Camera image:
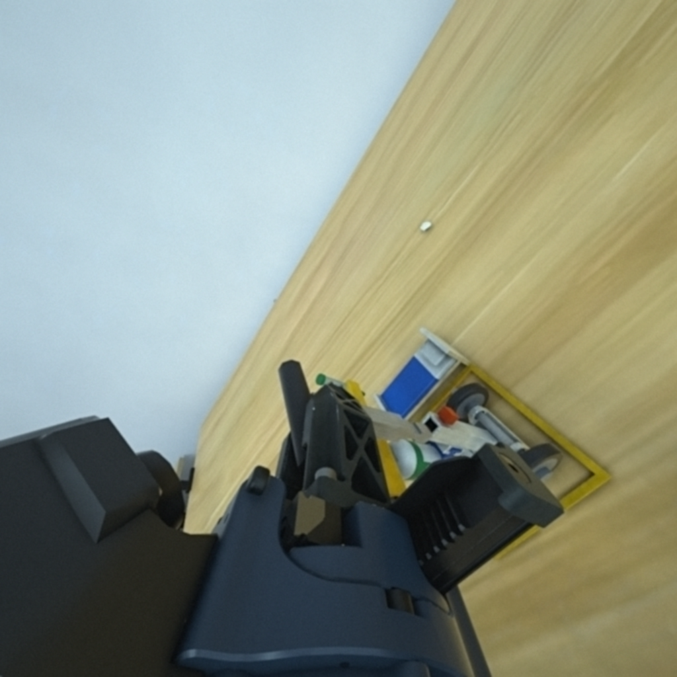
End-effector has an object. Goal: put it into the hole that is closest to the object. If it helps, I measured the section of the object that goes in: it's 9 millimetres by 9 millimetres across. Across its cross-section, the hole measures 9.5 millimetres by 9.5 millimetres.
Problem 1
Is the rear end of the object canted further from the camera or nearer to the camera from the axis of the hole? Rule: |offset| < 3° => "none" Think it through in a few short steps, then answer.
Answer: If it were straight, the object would be seen about 34° from end-on
It's seen about 34° from end-on
Its rear end leans 34 - 34 = 0°
So: none

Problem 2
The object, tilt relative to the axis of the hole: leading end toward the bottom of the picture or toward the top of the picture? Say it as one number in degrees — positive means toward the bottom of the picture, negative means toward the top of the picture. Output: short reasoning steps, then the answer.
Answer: Leading end at (427, 434)
50 mm back along its center line: (376, 423)
If it were straight, that would be at (377, 422)
The difference has a component of 1.5 px toward the bottom of the picture
At about 1.77 px/mm, that's 1.5 / 1.77 = 0.8 mm
Its rear end leans asin(0.8 / 50) = 1° that way, so its leading end points toward the top of the picture
So: -1

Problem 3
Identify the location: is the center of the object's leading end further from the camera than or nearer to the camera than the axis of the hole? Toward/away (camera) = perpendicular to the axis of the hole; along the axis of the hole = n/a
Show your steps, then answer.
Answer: Leading end at (427, 434), hole at (429, 425)
Gap along the axis ≈ 13.1 mm
Pushed straight in, it lands at (438, 437)
Its miss has a component of 10.9 px nearer to the camera
Scale that way ≈ 1.24 px/mm
Offset = 10.9 / 1.24 = 8.8 mm
So: Nearer

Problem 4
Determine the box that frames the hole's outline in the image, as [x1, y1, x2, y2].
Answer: [420, 415, 437, 435]

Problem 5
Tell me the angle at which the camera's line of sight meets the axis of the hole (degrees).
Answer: 34°

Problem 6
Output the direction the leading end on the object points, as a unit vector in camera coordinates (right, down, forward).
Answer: [0.78, 0.33, 0.52]
